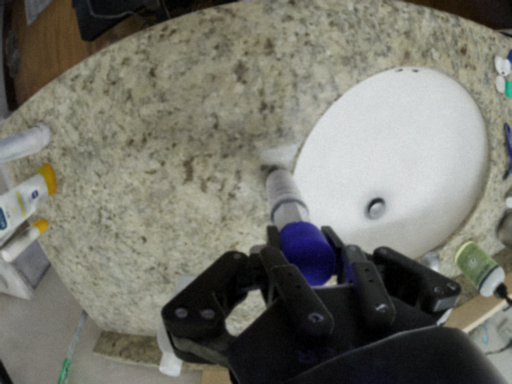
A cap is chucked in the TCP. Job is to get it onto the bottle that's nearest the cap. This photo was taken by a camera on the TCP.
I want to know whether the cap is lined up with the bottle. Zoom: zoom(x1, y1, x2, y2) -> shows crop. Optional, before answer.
zoom(230, 210, 340, 320)
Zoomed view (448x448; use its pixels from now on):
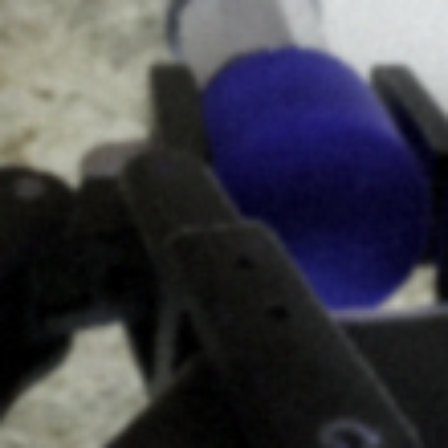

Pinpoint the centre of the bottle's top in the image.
(268, 113)

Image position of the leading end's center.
(284, 142)

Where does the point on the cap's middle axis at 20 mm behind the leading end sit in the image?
(305, 196)

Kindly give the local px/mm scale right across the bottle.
5.3

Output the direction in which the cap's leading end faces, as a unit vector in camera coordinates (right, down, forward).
[0.01, -0.22, 0.98]

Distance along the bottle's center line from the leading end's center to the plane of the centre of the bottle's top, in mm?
12.6 mm

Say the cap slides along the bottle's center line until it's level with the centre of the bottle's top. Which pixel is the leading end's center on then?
(272, 103)

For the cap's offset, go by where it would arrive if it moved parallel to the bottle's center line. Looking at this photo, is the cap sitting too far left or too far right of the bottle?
It's sitting too far right.

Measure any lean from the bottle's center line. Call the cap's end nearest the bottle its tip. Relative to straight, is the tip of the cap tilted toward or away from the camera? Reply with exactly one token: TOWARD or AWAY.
AWAY

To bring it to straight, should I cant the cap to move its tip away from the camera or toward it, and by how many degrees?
Tip toward the camera, 11°

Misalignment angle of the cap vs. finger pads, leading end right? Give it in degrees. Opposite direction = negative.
1

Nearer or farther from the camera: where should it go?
farther

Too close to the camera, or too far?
Too close.
